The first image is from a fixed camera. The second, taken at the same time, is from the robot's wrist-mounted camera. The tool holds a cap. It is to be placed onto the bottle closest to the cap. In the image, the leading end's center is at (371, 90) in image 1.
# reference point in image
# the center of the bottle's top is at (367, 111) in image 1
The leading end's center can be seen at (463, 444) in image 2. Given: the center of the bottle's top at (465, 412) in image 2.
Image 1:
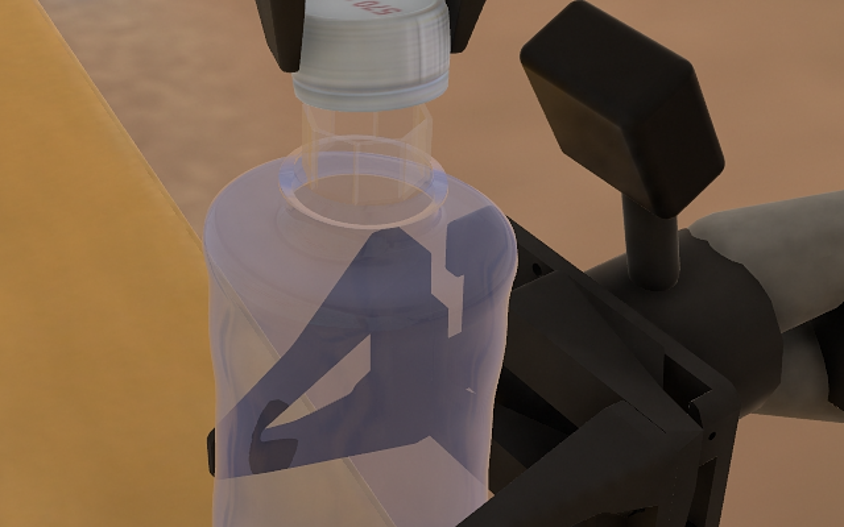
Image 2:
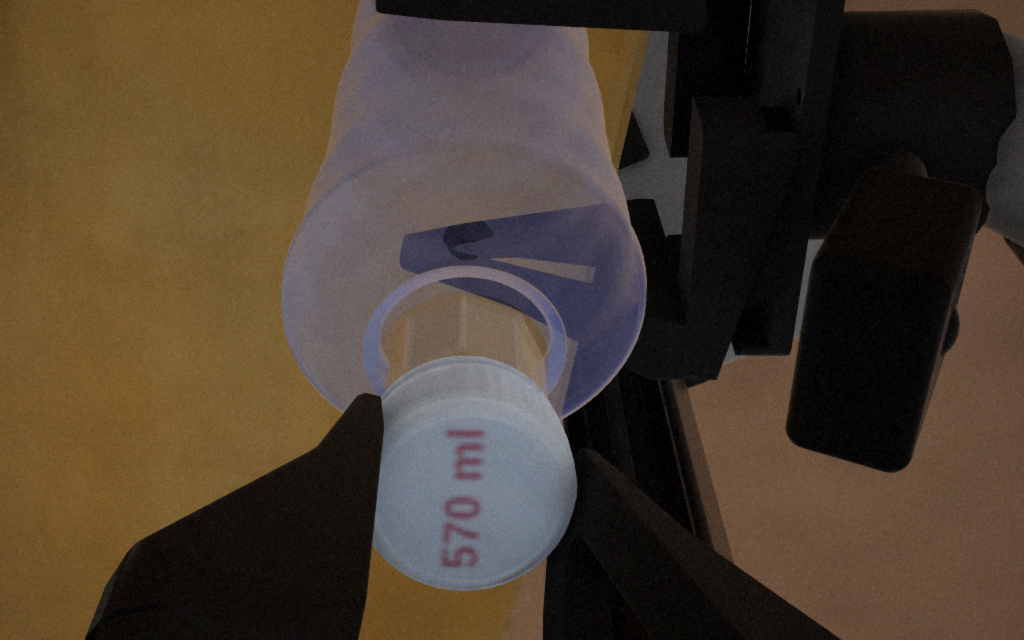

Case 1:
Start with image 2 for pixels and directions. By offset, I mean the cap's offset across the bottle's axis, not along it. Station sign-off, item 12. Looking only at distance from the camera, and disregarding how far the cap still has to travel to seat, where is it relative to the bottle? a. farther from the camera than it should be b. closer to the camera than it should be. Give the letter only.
a
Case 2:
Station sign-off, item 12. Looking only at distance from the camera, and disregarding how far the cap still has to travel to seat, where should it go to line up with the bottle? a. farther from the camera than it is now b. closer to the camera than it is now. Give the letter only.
b
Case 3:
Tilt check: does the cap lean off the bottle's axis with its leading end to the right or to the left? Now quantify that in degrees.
left, 3 deg
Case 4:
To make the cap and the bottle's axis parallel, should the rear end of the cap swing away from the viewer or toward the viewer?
away
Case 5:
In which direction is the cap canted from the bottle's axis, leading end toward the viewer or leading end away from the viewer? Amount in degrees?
away, 14 deg
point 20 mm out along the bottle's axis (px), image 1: (370, 26)
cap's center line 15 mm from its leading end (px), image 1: (367, 19)
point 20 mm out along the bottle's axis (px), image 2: (463, 495)
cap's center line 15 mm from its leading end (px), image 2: (467, 489)
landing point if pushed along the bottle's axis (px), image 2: (463, 420)
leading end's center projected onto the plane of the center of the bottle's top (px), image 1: (370, 115)
